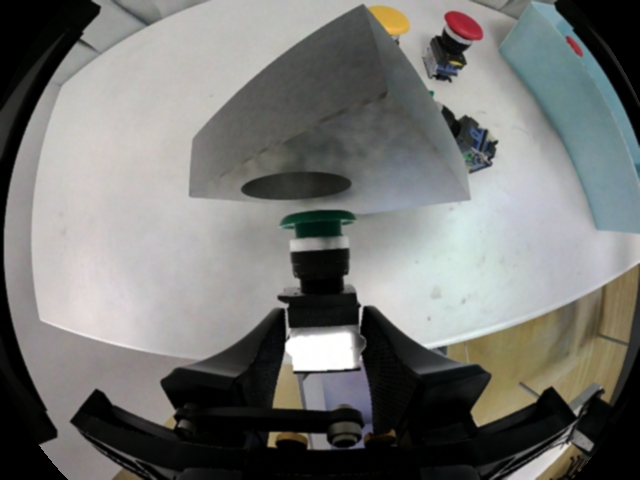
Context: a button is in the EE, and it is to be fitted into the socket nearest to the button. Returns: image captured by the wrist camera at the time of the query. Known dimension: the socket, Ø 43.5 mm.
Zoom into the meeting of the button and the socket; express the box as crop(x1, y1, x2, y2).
crop(70, 110, 390, 430)
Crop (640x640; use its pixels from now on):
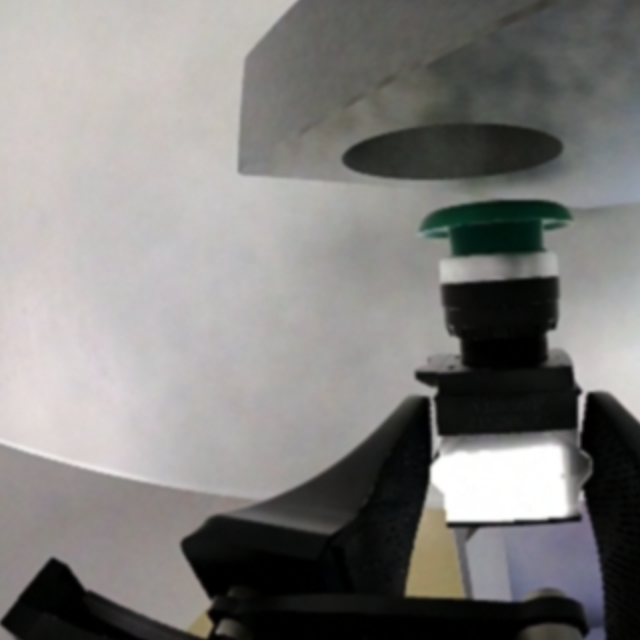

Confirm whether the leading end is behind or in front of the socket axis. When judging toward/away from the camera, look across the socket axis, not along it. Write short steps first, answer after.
Leading end at (495, 207), socket at (452, 157)
Gap along the axis ≈ 6.9 mm
Pushed straight in, it lands at (494, 179)
Its miss has a component of 24.2 px away from the viewer
Scale that way ≈ 0.95 px/mm
Offset = 24.2 / 0.95 = 25.5 mm
So: Behind
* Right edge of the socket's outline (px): (562, 152)
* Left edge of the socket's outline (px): (345, 166)
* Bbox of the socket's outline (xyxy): [341, 123, 563, 179]
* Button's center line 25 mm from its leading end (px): (501, 308)
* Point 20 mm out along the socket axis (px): (458, 258)
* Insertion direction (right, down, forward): [-0.06, -1.00, 0.03]
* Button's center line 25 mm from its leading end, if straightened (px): (502, 308)
